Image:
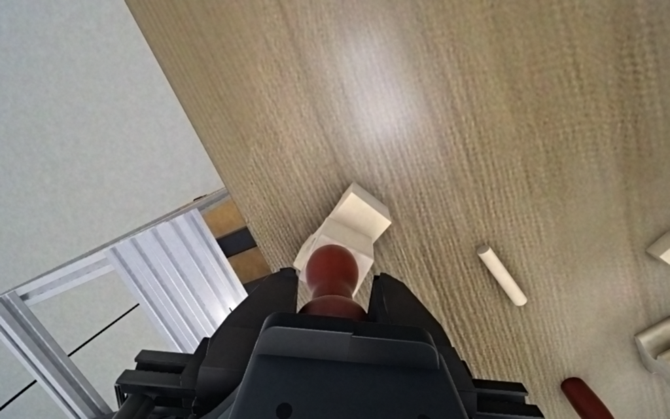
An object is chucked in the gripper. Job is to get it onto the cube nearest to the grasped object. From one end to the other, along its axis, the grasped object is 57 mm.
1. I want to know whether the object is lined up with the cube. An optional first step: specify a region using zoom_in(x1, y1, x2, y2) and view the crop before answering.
zoom_in(240, 180, 380, 320)
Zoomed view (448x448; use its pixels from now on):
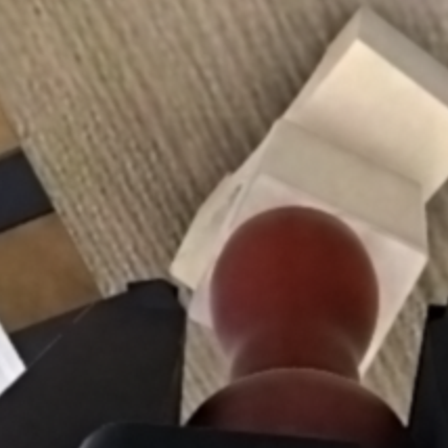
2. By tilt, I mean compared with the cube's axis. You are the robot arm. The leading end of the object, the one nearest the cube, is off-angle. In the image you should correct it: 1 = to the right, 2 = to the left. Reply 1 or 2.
1
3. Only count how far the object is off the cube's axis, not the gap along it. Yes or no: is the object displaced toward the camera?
Yes
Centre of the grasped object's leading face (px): (294, 274)
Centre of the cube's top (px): (305, 290)
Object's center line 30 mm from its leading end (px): (294, 396)
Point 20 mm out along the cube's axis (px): (291, 362)
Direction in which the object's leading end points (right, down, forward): [-0.01, -0.31, 0.95]
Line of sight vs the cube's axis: 30°
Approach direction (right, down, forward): [0.10, -0.30, 0.95]
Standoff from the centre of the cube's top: 3.1 mm
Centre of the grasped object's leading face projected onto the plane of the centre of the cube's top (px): (296, 265)
